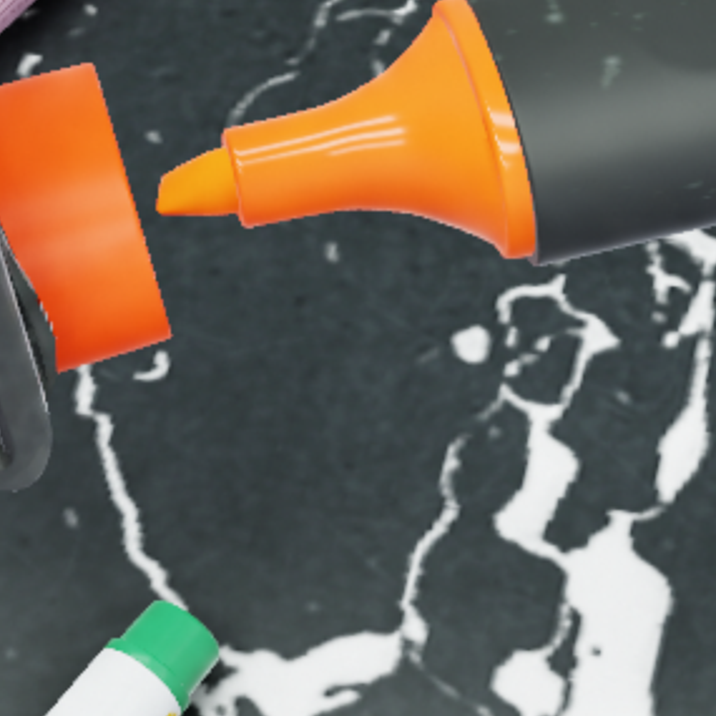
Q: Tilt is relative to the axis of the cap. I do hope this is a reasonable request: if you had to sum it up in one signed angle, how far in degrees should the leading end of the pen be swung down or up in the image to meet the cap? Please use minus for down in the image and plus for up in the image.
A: -3°
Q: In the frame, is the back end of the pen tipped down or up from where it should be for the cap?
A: down
